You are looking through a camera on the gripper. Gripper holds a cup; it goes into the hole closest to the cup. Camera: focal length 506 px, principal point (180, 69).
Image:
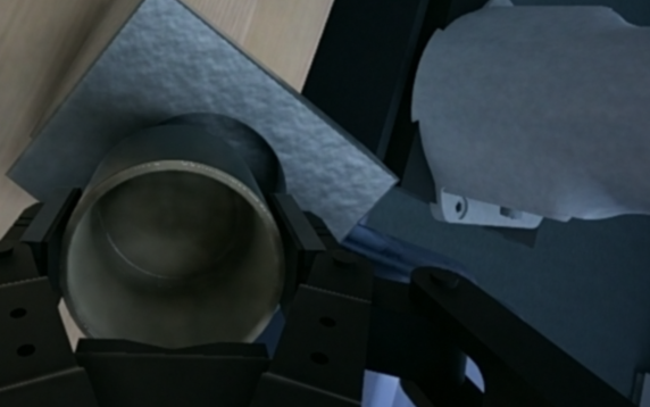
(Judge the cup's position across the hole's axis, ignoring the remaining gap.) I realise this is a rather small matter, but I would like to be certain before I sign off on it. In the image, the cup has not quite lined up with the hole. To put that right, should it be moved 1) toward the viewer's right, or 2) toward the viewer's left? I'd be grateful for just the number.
1
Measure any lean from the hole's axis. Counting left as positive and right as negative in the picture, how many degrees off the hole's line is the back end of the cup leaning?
-4°
